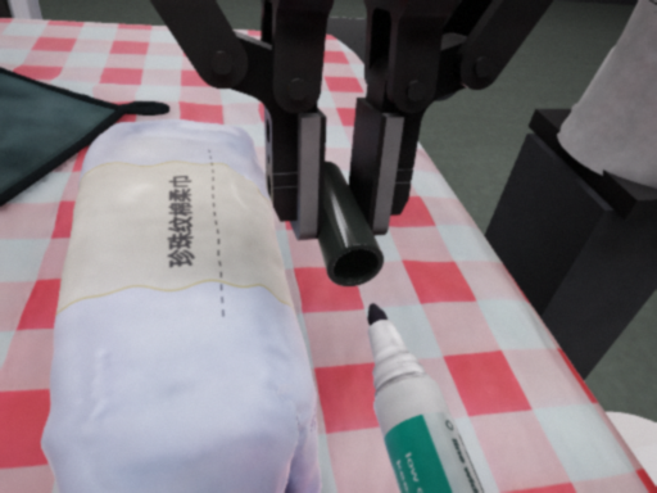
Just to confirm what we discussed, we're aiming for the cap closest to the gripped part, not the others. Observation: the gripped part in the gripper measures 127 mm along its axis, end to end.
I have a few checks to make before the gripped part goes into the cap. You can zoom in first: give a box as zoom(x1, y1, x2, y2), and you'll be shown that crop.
zoom(250, 200, 440, 390)
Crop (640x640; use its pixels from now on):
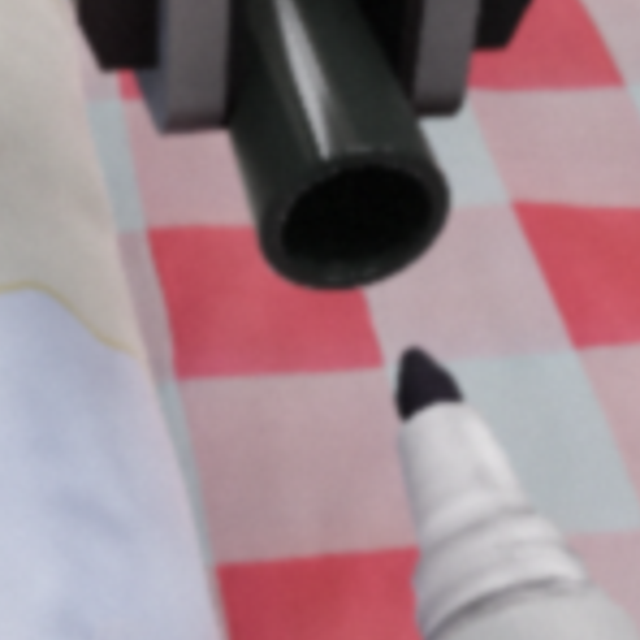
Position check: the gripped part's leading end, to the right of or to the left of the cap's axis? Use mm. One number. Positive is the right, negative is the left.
+0.4
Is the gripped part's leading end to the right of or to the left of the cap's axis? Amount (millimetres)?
0.4 mm right
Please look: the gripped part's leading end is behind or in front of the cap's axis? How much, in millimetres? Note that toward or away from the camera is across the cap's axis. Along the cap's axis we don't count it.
4.3 mm behind
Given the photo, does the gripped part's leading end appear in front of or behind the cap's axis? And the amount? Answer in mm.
4.3 mm behind
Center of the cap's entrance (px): [356, 223]
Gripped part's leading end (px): [411, 352]
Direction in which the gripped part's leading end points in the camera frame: [-0.23, -0.69, 0.68]
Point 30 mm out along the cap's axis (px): [471, 524]
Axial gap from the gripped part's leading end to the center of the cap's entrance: 11.0 mm
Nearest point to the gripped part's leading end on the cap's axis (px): [394, 322]
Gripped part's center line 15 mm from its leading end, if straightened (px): [470, 507]
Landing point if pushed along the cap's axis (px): [373, 253]
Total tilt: 2 degrees
